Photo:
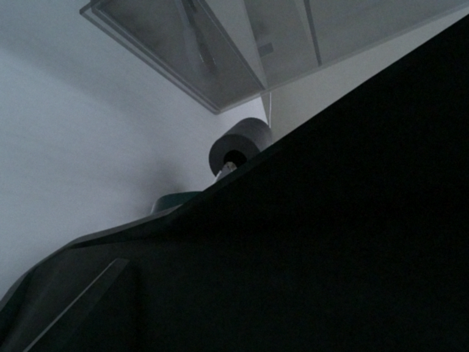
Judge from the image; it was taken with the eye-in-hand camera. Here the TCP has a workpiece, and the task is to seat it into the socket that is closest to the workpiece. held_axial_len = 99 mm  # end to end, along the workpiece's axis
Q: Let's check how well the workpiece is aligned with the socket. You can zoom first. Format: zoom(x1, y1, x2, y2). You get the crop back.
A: zoom(180, 110, 280, 210)
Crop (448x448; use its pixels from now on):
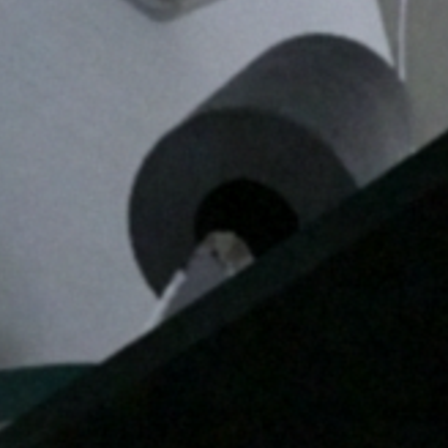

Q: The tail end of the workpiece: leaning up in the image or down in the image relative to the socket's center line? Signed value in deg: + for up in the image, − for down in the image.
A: -9

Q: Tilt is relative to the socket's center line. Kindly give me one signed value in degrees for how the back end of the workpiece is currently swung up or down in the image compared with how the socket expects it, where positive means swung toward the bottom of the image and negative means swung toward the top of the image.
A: +9°

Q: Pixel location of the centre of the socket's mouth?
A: (245, 232)

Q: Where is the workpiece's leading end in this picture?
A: (231, 242)

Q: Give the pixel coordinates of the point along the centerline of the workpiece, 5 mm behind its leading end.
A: (218, 268)

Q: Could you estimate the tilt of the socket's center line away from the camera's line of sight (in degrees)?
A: 23°

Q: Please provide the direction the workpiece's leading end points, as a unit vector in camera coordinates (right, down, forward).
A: [0.24, -0.50, 0.83]

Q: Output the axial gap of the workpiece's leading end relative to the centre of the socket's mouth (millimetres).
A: 4.3 mm

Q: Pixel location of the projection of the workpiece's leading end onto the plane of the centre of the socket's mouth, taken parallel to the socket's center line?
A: (242, 228)

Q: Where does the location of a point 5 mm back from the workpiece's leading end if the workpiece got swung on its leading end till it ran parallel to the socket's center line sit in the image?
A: (218, 260)
